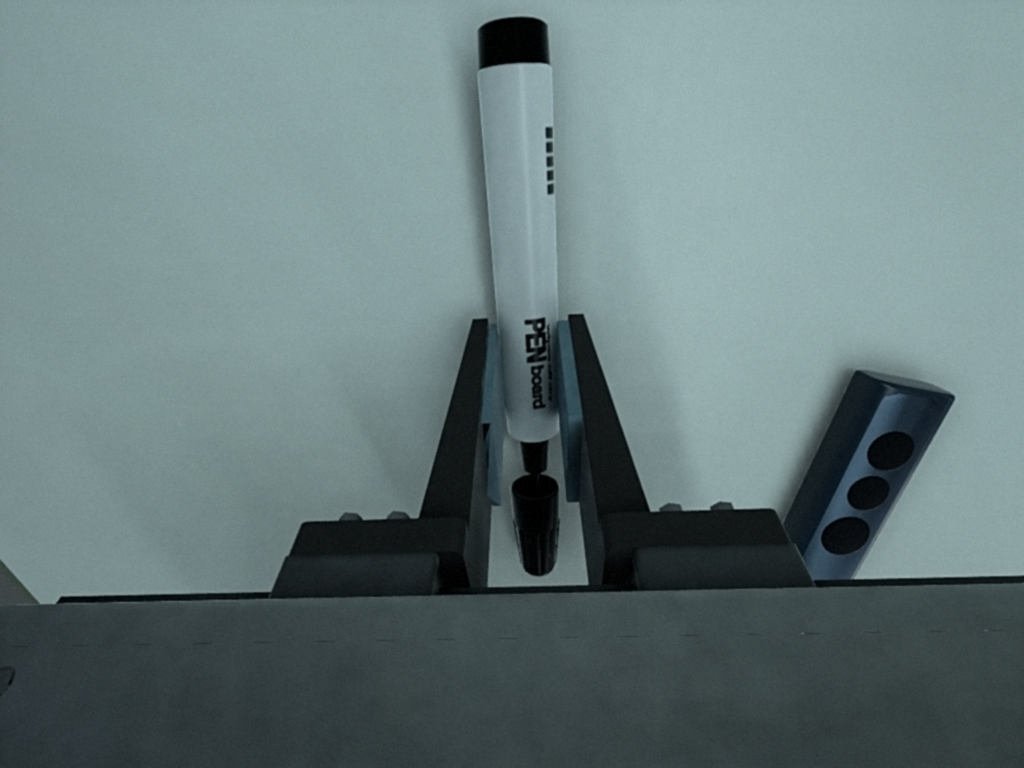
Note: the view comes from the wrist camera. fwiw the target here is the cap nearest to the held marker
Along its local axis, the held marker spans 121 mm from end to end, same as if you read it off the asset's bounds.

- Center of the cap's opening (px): [534, 486]
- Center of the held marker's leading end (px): [536, 481]
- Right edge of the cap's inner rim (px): [555, 485]
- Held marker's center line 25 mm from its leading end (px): [532, 414]
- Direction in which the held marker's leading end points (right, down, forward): [0.06, 0.90, 0.43]
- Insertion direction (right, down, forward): [0.06, 0.93, 0.35]
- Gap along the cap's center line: 1.9 mm
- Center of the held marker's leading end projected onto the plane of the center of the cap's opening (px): [536, 486]
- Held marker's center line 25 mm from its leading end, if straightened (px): [533, 411]
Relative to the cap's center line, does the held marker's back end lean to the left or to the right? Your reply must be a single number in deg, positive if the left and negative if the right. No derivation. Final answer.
0
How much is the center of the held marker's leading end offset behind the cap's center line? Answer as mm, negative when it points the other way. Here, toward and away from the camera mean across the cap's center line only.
-0.3
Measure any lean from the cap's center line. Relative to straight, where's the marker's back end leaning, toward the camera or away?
It's leaning toward the camera.
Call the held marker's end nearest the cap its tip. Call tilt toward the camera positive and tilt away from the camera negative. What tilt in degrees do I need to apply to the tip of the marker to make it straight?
+5°
